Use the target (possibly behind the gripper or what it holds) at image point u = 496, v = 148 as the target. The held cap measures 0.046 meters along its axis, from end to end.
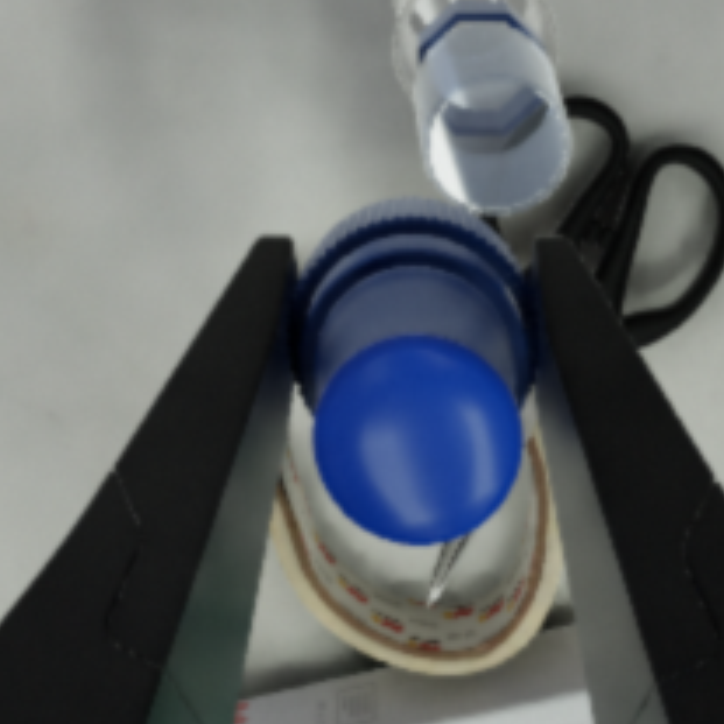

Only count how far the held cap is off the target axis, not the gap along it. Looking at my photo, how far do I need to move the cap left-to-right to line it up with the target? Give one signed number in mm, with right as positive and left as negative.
+12.7 mm
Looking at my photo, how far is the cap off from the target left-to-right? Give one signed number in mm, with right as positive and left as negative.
-12.7 mm
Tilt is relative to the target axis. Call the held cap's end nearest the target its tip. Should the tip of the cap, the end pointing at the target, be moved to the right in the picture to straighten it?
Yes
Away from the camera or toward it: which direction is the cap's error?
Away from the camera.
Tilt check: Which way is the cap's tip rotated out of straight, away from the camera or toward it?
The tip is rotated 12° away from the camera.
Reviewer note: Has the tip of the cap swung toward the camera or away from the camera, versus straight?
The tip has swung 12° away from the camera.
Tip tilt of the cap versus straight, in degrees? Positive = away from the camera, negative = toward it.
+12°
